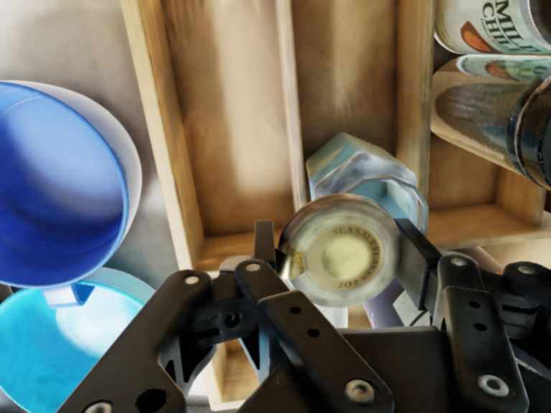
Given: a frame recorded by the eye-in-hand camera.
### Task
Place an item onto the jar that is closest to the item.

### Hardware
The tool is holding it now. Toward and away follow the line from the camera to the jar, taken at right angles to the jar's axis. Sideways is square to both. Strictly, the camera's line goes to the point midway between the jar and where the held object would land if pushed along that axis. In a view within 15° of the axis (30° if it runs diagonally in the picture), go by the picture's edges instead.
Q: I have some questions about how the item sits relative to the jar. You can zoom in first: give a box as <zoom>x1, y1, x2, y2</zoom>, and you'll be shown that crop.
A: <zoom>180, 83, 510, 413</zoom>
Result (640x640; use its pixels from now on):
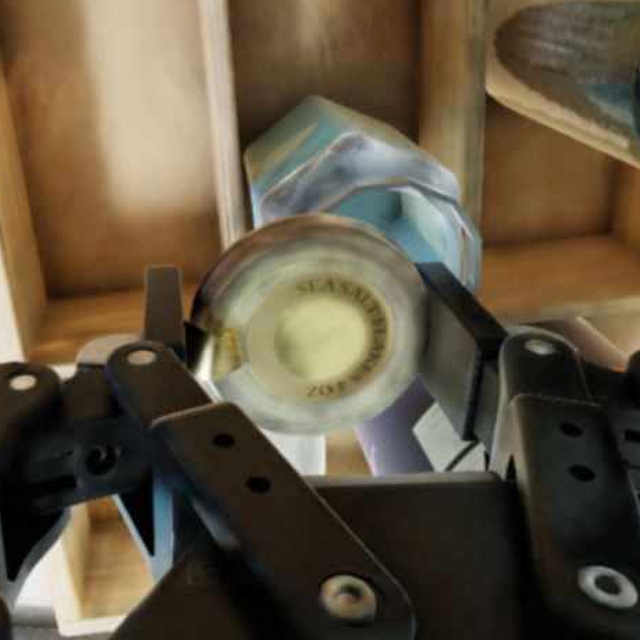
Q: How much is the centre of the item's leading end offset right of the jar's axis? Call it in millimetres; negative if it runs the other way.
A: -19.8
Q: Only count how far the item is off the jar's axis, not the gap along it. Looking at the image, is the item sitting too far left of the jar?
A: Yes
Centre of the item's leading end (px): (307, 324)
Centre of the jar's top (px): (385, 274)
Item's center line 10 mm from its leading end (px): (317, 348)
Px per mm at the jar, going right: 4.6
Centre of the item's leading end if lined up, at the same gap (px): (402, 297)
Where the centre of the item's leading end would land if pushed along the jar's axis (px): (297, 300)
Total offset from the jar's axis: 20.4 mm
